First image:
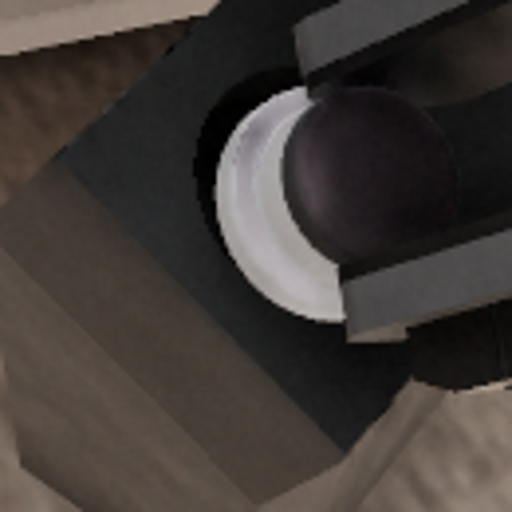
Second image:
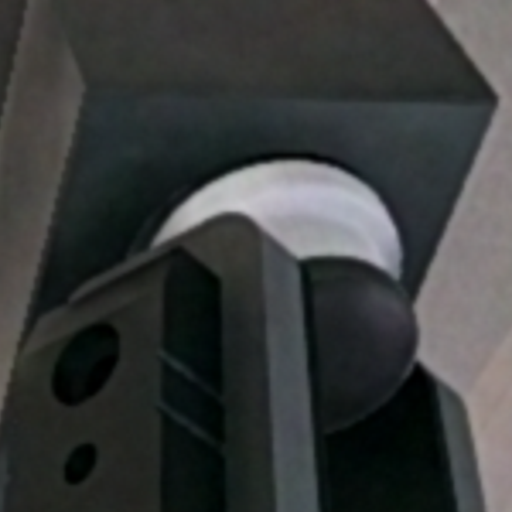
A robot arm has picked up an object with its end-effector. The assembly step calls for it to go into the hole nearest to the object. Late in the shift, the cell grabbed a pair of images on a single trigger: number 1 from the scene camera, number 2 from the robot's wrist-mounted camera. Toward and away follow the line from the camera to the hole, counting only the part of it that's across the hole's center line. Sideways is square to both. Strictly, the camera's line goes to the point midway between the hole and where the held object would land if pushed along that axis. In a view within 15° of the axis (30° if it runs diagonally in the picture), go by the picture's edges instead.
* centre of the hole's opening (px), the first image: x=313, y=186
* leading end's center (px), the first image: x=318, y=208
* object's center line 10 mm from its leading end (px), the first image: x=367, y=182
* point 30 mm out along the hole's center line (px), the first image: x=458, y=77
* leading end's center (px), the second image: x=266, y=258
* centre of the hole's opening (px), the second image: x=253, y=260
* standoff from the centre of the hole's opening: 4.3 mm
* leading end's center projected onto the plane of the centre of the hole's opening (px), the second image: x=251, y=226
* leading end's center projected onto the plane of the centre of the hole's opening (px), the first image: x=299, y=222
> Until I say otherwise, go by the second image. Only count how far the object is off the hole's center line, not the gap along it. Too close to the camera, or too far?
Too close.
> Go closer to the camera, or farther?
Farther.
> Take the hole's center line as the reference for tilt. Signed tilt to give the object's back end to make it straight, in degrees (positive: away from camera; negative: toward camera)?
+3.8°
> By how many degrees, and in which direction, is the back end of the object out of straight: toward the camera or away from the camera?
3.8°, toward the camera
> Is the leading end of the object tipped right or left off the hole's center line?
right
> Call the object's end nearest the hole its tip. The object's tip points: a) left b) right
b
